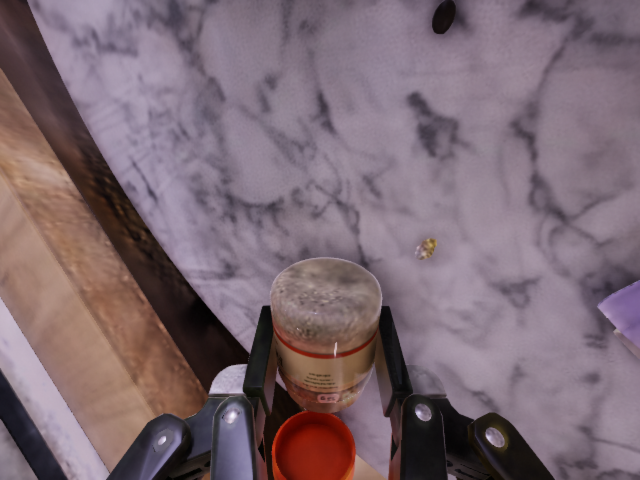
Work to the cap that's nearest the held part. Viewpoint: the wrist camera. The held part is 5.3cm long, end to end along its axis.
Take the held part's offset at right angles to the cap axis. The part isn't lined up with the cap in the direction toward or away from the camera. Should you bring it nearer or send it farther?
Nearer
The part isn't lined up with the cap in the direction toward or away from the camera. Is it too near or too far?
Too far
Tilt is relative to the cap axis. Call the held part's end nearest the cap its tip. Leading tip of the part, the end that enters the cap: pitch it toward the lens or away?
Toward the lens
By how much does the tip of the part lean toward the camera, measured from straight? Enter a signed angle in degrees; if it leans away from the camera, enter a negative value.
-12°
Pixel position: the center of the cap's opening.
(313, 445)
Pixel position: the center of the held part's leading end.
(324, 371)
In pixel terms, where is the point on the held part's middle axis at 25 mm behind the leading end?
(325, 332)
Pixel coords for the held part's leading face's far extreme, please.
(324, 340)
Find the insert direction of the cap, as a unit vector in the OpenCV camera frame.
[0.00, 0.97, 0.23]
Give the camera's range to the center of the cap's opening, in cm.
17.2 cm
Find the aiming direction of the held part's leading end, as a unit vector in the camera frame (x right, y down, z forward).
[0.00, 0.91, 0.42]
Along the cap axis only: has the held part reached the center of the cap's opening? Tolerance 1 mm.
no
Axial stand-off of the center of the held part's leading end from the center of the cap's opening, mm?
43.5 mm
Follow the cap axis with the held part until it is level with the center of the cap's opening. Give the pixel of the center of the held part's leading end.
(324, 442)
